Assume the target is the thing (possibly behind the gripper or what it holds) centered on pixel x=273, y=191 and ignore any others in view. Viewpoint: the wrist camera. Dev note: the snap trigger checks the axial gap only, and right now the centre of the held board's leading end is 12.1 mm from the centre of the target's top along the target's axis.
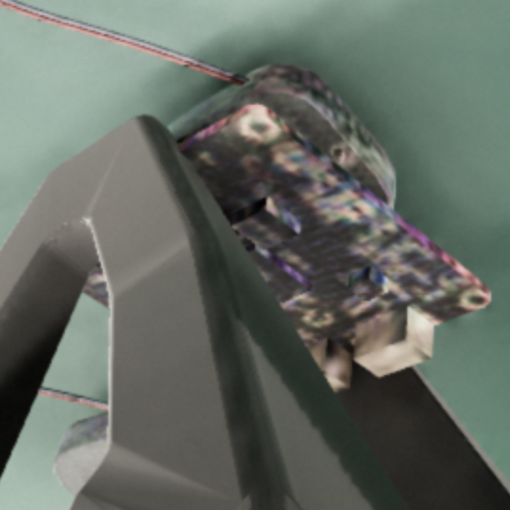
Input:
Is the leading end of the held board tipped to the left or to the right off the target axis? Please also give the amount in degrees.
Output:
5 degrees left

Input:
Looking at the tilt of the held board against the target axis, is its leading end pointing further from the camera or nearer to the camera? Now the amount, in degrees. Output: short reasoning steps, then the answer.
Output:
If it were straight, the held board would be seen about 42° from end-on
It's seen about 55° from end-on
Its rear end leans 55 - 42 = 13° further from the camera, so its leading end points nearer to the camera
=> 13 degrees nearer
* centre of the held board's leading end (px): [254, 260]
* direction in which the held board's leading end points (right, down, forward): [0.10, -0.76, 0.64]
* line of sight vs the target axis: 39 degrees
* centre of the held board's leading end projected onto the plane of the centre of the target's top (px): [271, 194]
